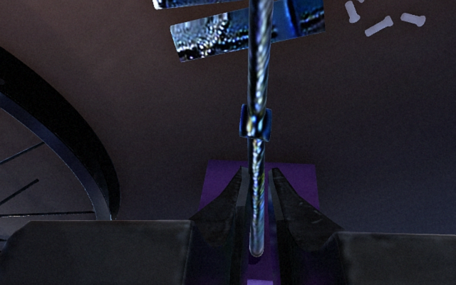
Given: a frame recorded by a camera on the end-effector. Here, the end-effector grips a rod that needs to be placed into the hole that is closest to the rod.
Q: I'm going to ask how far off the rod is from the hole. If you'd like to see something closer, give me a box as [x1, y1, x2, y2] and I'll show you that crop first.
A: [210, 185, 310, 285]
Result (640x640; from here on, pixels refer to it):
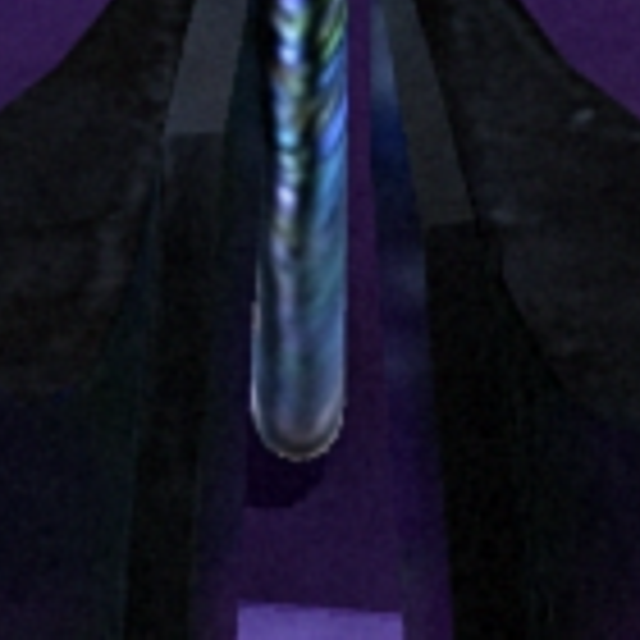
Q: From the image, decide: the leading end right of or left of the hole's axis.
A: Right
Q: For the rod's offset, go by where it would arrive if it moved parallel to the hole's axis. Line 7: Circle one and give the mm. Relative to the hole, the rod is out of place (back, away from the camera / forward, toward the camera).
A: Back, away from the camera, 1.6 mm
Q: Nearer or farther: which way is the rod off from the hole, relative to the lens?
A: Farther
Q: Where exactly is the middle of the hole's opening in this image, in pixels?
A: (266, 441)
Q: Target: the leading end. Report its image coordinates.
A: (297, 410)
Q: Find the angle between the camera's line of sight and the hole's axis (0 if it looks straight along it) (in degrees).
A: 27
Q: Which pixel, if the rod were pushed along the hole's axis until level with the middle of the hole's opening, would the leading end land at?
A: (297, 425)
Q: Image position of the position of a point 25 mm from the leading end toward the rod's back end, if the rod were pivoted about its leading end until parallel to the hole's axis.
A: (300, 251)
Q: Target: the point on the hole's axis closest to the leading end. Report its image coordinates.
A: (266, 426)
